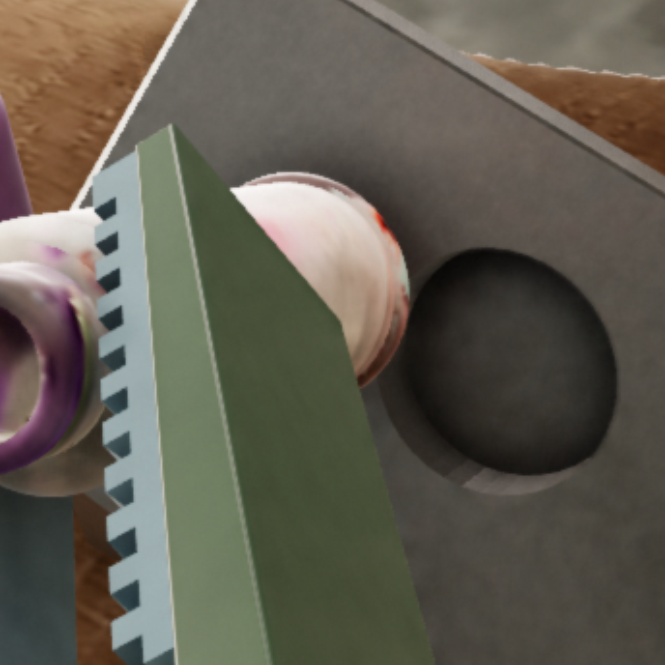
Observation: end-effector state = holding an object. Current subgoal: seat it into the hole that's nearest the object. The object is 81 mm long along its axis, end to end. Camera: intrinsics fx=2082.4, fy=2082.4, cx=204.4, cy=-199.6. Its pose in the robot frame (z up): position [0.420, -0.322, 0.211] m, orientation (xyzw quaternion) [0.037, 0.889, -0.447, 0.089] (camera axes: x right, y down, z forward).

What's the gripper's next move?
Shift the object 18 mm to the right and 9 mm toward the bottom of the picture. Then slide it straight in.
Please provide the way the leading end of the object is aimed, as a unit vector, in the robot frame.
[-0.18, -0.65, -0.74]
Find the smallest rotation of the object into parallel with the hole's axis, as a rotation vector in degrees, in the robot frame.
[-1, 0, 0]
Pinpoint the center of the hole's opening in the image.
[494, 370]
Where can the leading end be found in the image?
[301, 286]
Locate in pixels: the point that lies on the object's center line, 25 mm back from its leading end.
[224, 300]
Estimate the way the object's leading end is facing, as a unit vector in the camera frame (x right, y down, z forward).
[0.33, 0.16, 0.93]
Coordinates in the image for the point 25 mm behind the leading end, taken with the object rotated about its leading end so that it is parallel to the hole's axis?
[225, 306]
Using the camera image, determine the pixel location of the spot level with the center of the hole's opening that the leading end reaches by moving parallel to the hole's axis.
[329, 279]
